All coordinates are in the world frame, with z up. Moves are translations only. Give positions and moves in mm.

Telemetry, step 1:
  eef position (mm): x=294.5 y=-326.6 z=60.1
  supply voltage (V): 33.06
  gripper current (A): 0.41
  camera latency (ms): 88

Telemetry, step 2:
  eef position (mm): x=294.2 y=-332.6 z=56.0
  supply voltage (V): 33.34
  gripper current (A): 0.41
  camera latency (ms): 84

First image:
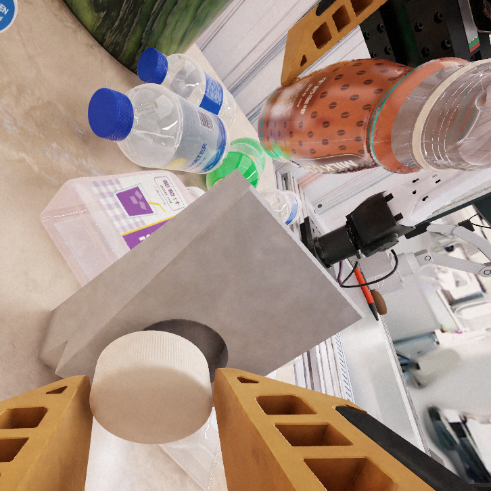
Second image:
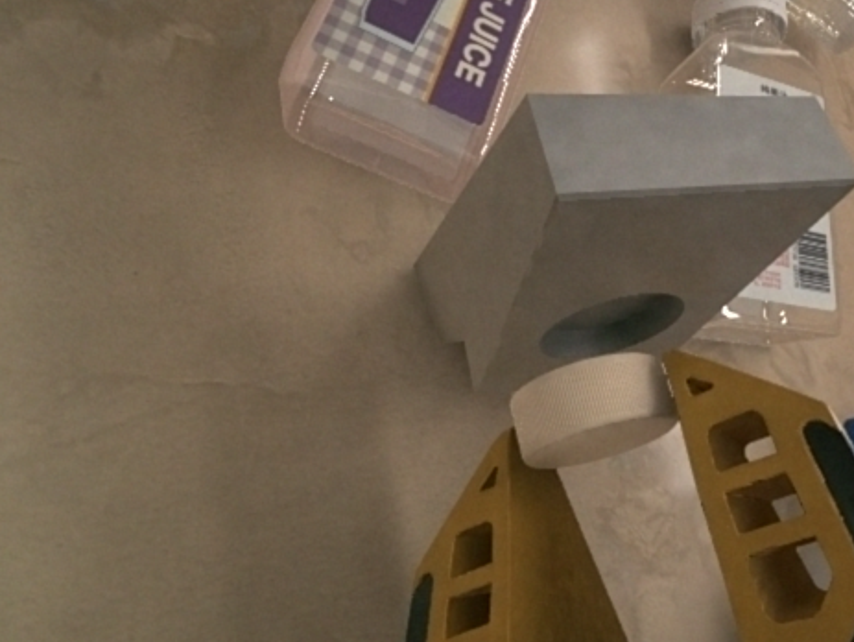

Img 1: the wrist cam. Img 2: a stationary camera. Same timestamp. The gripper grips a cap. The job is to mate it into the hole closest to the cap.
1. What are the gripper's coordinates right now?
x=294.2 y=-332.6 z=56.0
